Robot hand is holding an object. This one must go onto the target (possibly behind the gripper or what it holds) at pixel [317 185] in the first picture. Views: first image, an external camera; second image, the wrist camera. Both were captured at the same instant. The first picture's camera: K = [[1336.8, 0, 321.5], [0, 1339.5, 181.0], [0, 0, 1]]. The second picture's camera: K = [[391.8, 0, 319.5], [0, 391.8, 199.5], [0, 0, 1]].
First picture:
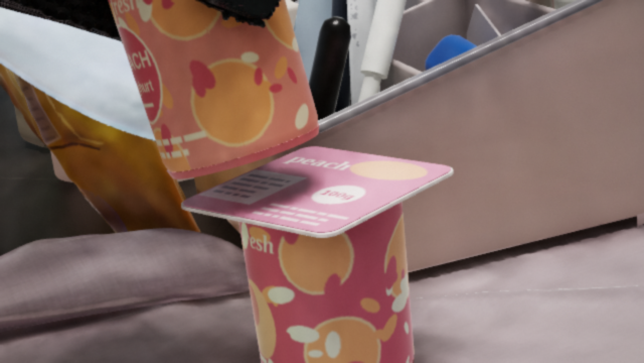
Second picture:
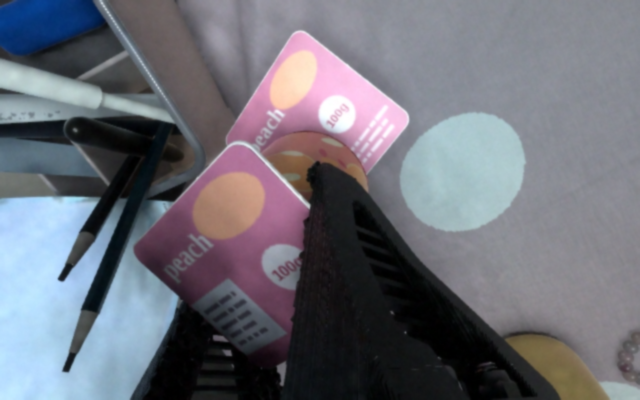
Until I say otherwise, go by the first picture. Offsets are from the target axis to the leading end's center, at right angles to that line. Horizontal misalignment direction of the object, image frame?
left
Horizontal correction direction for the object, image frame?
right
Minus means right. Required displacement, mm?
-21 mm
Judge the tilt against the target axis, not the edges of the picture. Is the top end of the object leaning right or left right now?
Left
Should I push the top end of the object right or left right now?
Right
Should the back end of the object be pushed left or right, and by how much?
Right, 10°
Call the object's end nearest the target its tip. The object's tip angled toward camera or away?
toward
